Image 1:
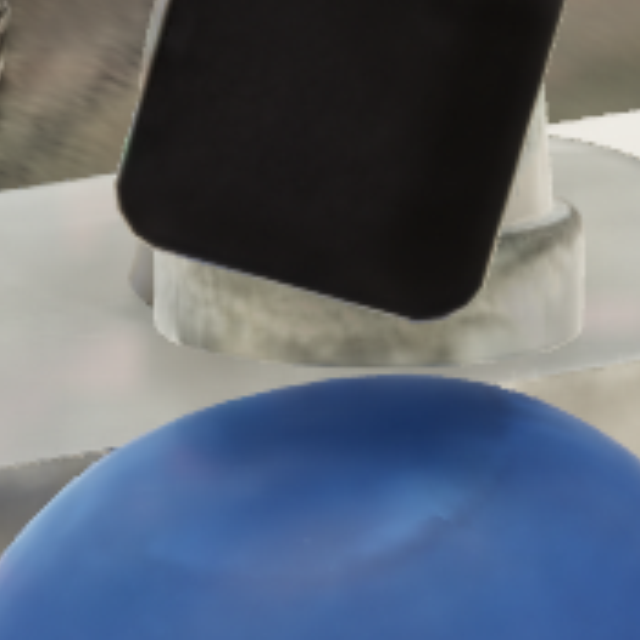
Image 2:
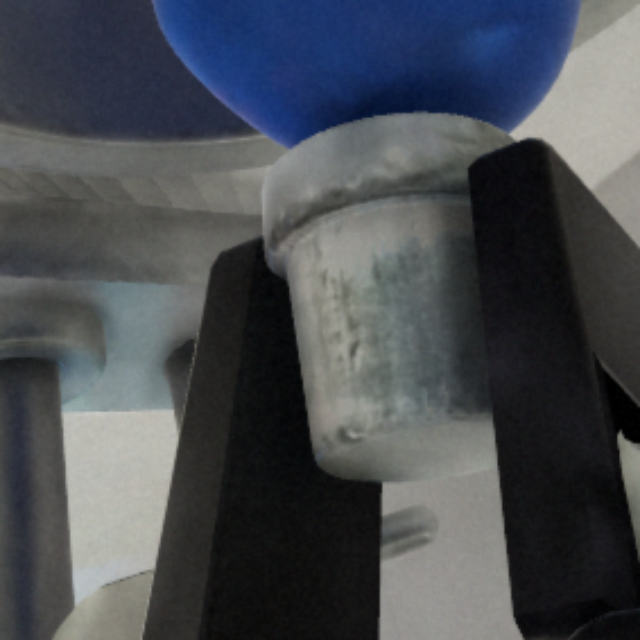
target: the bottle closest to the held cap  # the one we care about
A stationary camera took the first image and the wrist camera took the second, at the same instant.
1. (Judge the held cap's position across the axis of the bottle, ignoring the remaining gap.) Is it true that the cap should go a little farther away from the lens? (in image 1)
No

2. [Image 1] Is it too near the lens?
No

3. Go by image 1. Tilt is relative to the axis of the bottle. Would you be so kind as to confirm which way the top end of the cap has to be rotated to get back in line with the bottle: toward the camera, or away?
Toward

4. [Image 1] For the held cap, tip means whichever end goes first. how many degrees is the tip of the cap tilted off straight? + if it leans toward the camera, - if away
+8.5°

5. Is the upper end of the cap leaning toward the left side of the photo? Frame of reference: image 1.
No

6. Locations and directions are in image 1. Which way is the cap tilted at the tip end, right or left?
Left
